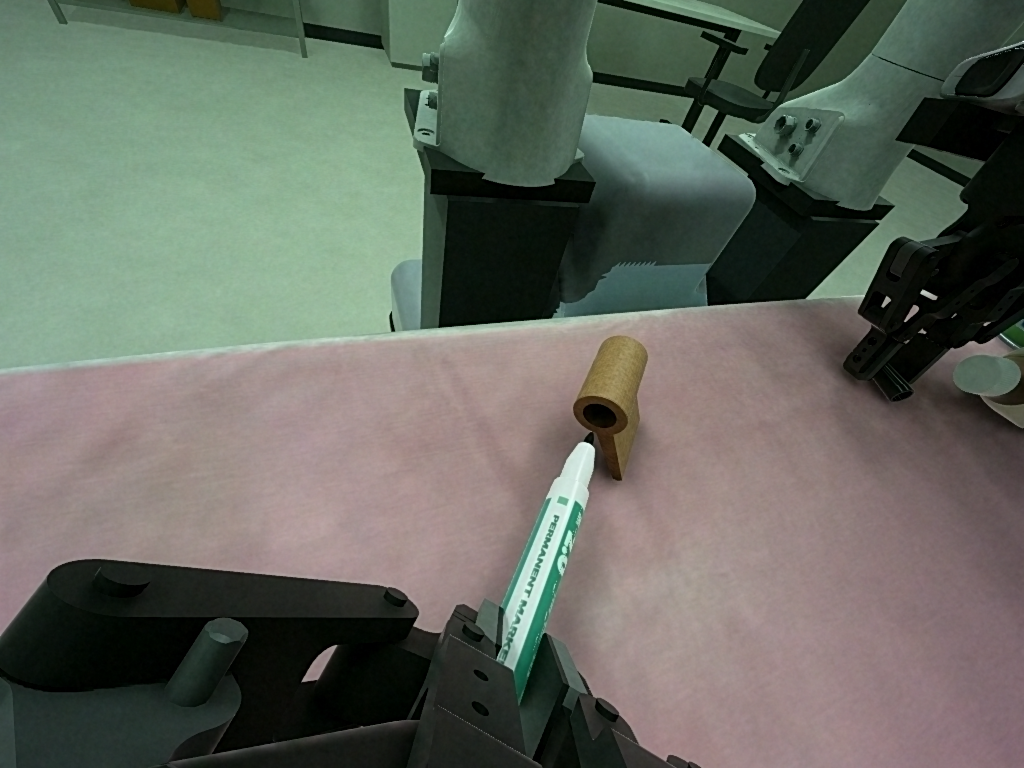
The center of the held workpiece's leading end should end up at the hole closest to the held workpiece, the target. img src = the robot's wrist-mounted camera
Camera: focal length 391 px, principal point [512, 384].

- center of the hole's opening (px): [599, 416]
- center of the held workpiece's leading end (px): [591, 433]
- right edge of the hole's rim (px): [615, 422]
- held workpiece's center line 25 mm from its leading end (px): [575, 476]
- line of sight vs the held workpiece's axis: 51°
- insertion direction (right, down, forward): [0.41, -0.65, 0.63]
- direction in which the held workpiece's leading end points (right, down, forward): [0.41, -0.65, 0.65]
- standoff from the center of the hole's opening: 9 mm
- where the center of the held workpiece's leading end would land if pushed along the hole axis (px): [597, 419]
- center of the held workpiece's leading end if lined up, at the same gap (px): [594, 429]
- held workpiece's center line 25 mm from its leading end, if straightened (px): [574, 476]
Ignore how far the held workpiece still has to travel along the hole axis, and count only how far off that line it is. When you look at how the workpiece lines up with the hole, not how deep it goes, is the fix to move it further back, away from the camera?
No
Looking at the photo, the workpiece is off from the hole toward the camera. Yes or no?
No
